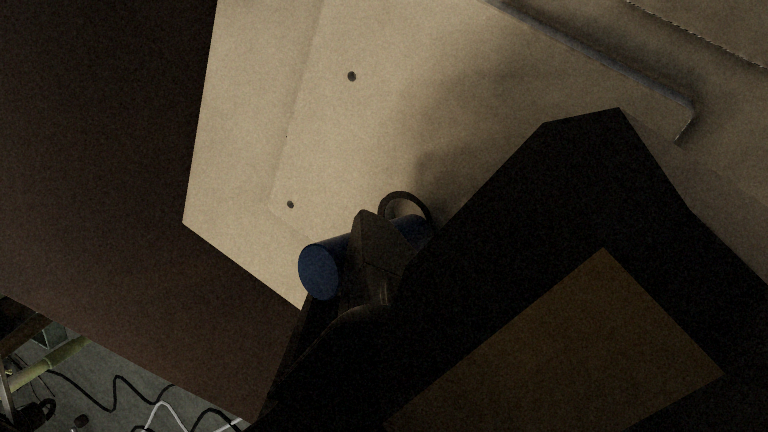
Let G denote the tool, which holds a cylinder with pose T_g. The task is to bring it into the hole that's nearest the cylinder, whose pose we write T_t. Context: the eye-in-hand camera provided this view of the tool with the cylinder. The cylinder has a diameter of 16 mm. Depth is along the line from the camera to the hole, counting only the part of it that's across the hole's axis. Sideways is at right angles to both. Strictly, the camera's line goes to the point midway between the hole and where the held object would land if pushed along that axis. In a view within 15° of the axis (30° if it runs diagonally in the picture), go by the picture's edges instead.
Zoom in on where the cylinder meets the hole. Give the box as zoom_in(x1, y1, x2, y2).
zoom_in(270, 120, 520, 370)
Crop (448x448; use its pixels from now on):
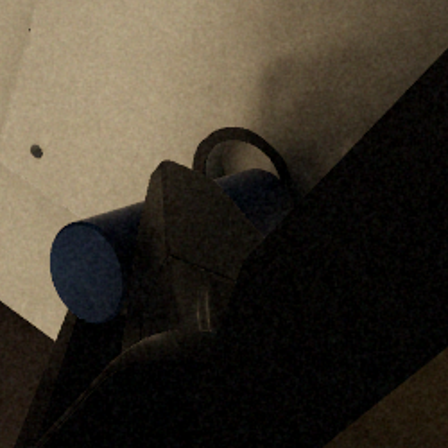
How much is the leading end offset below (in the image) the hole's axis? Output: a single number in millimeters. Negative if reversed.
7
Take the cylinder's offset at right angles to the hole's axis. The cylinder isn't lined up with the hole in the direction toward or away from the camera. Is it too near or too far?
Too near
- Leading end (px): (260, 209)
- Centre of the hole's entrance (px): (241, 180)
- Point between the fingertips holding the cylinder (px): (154, 218)
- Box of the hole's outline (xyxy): [202, 140, 280, 219]
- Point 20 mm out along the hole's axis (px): (191, 225)
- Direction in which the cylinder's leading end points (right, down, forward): [0.59, -0.17, 0.79]
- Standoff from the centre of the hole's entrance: 4 mm
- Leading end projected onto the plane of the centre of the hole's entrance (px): (270, 199)
